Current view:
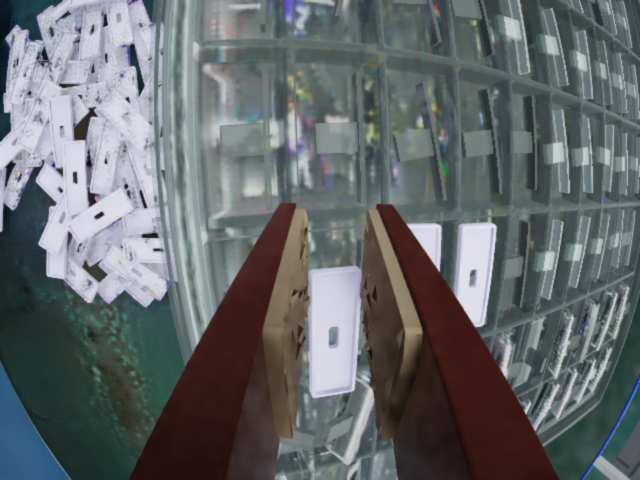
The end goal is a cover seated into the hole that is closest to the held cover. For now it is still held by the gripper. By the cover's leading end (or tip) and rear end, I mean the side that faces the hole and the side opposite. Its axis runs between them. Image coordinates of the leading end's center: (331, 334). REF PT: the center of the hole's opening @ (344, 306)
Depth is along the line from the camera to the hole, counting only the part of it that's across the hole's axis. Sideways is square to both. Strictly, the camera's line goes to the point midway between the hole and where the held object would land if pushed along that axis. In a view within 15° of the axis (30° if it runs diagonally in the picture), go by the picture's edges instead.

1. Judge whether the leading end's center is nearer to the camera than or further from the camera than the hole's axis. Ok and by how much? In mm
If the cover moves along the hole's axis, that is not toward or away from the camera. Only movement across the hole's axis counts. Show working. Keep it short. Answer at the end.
Leading end at (331, 334), hole at (344, 306)
Gap along the axis ≈ 4.8 mm
Pushed straight in, it lands at (326, 325)
Its miss has a component of 5.5 px further from the camera
Scale that way ≈ 3.23 px/mm
Offset = 5.5 / 3.23 = 1.7 mm
Answer: Further, 1.7 mm
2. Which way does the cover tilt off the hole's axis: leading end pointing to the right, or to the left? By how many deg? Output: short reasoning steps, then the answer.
Leading end at (331, 334)
10 mm back along its center line: (344, 356)
If it were straight, that would be at (344, 355)
The difference has a component of 1.1 px to the left
At about 4.47 px/mm, that's 1.1 / 4.47 = 0.2 mm
Its rear end leans asin(0.2 / 10) = 1° that way, so its leading end points to the right
Answer: Right, 1°
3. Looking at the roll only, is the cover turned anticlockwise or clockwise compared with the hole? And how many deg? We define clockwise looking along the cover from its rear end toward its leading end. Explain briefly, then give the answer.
Across its leading end, its midline runs from (308, 337) to (354, 331)
Matched to the hole, that would run from (308, 338) to (354, 330)
So it's rolled about 2° clockwise
Answer: Clockwise, 2°
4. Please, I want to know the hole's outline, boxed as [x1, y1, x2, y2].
[300, 225, 383, 376]
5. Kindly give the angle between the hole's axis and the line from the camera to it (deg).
32°
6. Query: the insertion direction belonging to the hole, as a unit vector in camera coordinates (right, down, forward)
[-0.26, -0.23, 0.94]
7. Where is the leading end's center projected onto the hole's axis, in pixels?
(351, 314)
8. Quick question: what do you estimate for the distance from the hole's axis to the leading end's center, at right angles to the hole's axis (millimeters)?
6.9 mm
